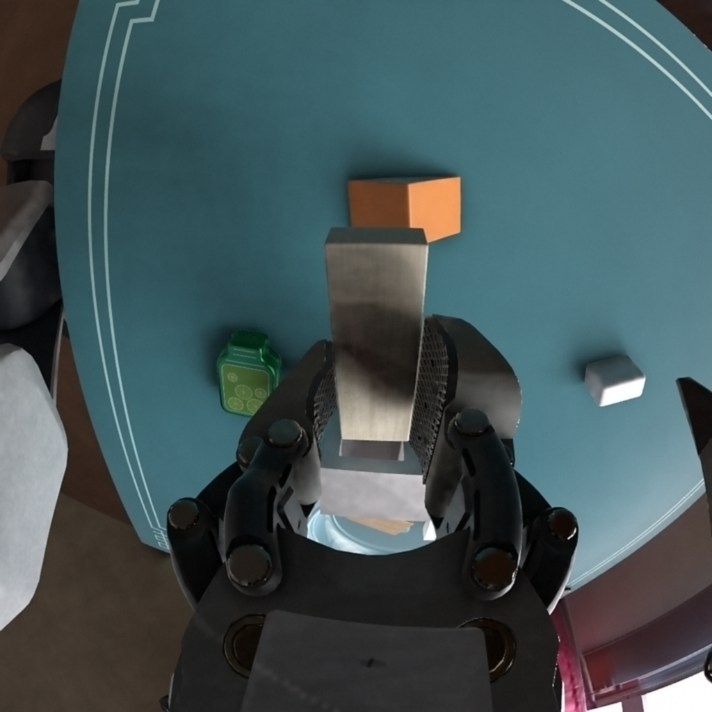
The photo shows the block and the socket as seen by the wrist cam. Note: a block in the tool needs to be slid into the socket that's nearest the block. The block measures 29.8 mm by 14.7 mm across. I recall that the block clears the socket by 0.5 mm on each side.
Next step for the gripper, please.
Swing the block's rear end 4° right and 6° farther from the camera, pivoting on its leading end. Move the block 1.7 mm farther from the camera. Then slide it straight in.
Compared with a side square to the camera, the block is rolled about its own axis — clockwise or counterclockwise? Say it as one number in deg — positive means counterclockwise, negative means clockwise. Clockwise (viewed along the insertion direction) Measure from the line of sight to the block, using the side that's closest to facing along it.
-1
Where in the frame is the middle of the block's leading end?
(375, 428)
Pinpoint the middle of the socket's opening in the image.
(372, 446)
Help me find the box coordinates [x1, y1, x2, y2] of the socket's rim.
[339, 432, 404, 460]
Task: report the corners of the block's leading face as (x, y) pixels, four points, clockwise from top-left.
(344, 414), (407, 416), (408, 441), (341, 439)
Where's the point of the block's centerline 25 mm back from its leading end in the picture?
(375, 389)
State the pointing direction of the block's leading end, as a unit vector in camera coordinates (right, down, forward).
[0.03, 0.76, 0.64]
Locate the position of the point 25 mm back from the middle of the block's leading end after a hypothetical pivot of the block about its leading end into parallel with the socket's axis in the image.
(381, 385)
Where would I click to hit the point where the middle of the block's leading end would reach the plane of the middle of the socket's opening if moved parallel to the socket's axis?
(372, 448)
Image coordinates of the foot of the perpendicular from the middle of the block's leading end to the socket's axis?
(375, 425)
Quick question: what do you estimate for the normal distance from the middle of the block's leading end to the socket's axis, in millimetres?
1.7
